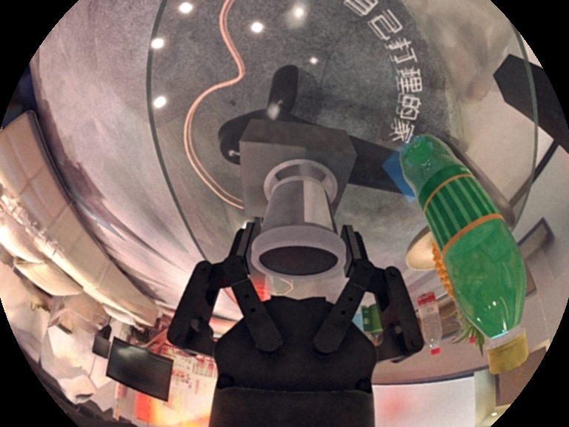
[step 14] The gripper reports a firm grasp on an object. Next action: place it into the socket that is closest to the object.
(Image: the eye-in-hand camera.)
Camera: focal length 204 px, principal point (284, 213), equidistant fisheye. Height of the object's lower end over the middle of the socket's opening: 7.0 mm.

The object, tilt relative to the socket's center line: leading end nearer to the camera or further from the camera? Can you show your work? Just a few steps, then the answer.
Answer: If it were straight, the object would be seen about 43° from end-on
It's seen about 47° from end-on
Its back end leans 47 - 43 = 4° further from the camera, so its leading end points nearer to the camera
Final answer: nearer
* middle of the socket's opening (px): (300, 190)
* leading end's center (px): (299, 195)
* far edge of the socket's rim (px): (300, 212)
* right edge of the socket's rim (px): (332, 190)
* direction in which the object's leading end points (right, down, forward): [0.06, -0.79, 0.61]
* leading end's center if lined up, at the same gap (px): (300, 195)
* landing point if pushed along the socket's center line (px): (299, 190)
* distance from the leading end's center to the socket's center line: 0.9 mm
